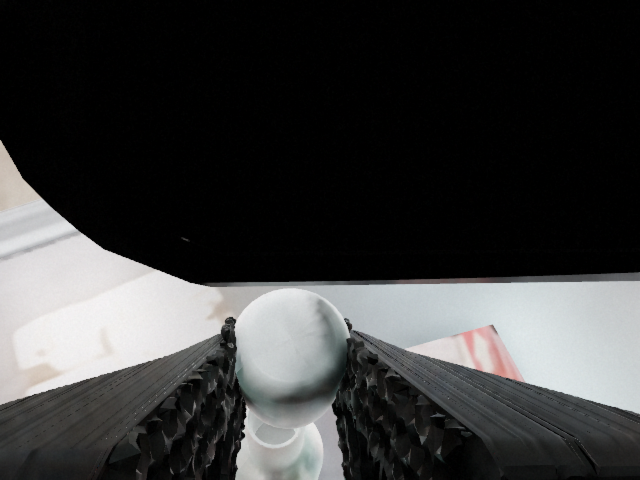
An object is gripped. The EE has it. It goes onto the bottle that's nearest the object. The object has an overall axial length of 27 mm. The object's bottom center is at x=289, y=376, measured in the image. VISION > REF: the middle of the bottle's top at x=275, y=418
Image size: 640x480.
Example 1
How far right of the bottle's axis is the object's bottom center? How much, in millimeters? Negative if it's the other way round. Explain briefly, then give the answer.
Bottom at x=289, y=376, bottle at x=275, y=418
Gap along the axis ≈ 39.1 mm
Pushed straight on, it lands at x=286, y=425
Its miss has a component of 11.3 px right
Scale that way ≈ 3.34 px/mm
Offset = 11.3 / 3.34 = 3.4 mm
So: 3.4
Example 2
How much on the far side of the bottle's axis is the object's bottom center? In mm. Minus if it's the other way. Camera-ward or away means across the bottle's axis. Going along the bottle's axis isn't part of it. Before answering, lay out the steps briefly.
Bottom at x=289, y=376, bottle at x=275, y=418
Gap along the axis ≈ 39.1 mm
Pushed straight on, it lands at x=286, y=425
Its miss has a component of 6.7 px towards the camera
Scale that way ≈ 3.4 px/mm
Offset = 6.7 / 3.4 = 2.0 mm
So: -2.0
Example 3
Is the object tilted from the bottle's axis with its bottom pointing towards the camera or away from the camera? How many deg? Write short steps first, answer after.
Bottom at x=289, y=376
20 mm back along its center line: x=290, y=350
If it were straight, that would be at x=291, y=340
The difference has a component of 10.1 px towards the camera
At about 4.56 px/mm, that's 10.1 / 4.56 = 2.2 mm
Its upper end leans asin(2.2 / 20) = 6° that way, so its bottom points away from the camera
So: away, 6°
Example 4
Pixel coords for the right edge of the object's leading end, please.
x=338, y=377
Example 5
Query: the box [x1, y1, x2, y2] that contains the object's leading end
[239, 329, 338, 428]
